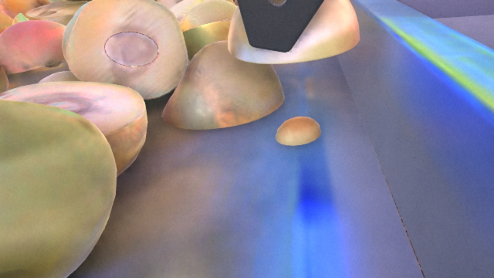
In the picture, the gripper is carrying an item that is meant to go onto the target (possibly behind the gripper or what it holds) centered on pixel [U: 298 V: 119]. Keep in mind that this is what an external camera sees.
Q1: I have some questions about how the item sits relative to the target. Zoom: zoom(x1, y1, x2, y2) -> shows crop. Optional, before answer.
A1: zoom(180, 0, 410, 230)
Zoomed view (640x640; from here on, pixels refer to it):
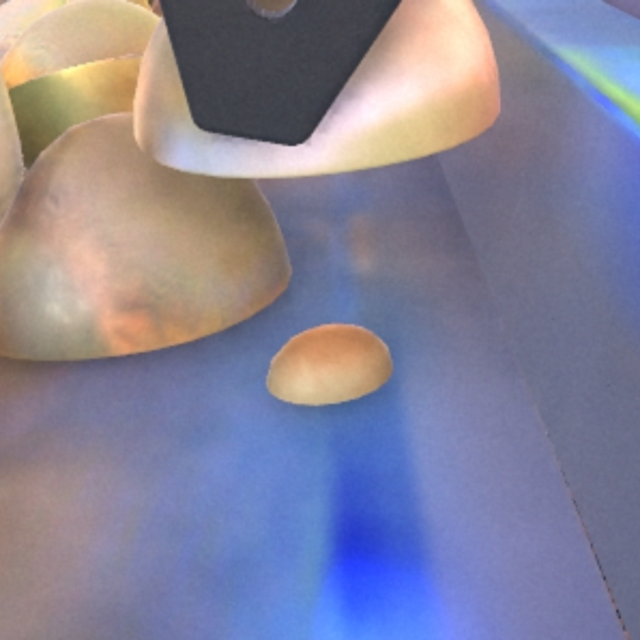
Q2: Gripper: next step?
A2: Shift the item 3.5 mm to the right and 5.3 mm nearer to the camera. Then guide it straight on.
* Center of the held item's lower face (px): (308, 118)
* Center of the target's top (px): (330, 332)
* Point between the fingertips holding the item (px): (265, 86)
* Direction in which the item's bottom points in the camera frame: [0.12, 0.83, 0.54]
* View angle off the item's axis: 74.6°
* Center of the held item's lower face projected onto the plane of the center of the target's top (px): (310, 318)
